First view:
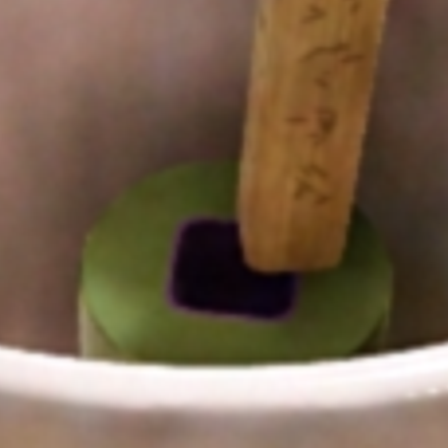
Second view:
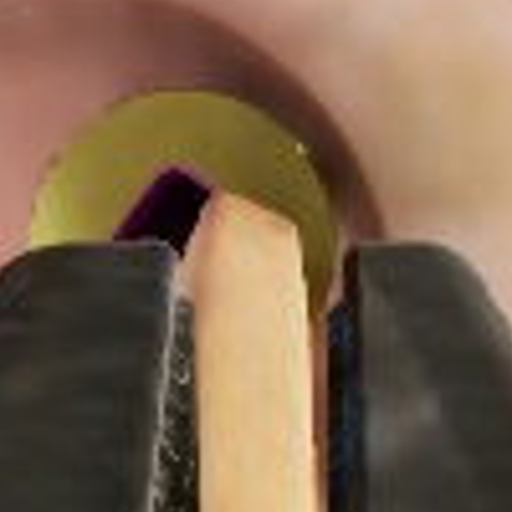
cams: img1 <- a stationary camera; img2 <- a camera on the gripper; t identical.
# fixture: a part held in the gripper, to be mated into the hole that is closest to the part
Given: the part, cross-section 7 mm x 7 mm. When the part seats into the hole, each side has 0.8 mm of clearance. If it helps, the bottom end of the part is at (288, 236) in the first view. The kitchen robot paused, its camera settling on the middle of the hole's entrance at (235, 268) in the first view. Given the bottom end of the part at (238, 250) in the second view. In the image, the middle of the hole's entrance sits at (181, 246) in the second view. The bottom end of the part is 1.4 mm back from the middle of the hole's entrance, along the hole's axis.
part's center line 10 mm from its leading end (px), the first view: (301, 143)
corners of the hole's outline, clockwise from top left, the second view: (170, 159), (265, 234), (192, 334), (96, 258)
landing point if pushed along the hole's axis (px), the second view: (238, 251)
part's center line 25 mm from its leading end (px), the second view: (236, 275)
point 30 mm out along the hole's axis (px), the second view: (174, 242)
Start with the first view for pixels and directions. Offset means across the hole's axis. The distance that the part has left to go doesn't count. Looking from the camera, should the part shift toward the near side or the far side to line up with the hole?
Near side
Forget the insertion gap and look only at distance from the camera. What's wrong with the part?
Too far from the camera.
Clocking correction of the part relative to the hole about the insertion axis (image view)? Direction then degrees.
CW 14 deg
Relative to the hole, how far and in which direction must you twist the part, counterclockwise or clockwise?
Twist it 14° clockwise.
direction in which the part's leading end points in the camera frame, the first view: [0.01, 0.63, 0.77]
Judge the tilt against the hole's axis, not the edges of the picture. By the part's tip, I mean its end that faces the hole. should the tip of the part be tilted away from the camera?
no
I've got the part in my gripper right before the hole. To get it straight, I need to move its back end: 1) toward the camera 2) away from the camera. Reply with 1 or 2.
2
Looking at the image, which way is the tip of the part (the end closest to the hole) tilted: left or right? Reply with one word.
left
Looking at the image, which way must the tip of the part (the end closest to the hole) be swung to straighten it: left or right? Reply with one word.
right
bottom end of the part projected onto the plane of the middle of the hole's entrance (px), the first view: (287, 250)
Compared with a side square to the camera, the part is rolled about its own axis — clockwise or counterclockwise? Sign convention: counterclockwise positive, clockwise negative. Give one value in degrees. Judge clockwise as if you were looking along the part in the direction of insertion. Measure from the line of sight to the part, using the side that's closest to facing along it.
14
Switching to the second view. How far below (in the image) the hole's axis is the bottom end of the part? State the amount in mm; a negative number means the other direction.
0.3
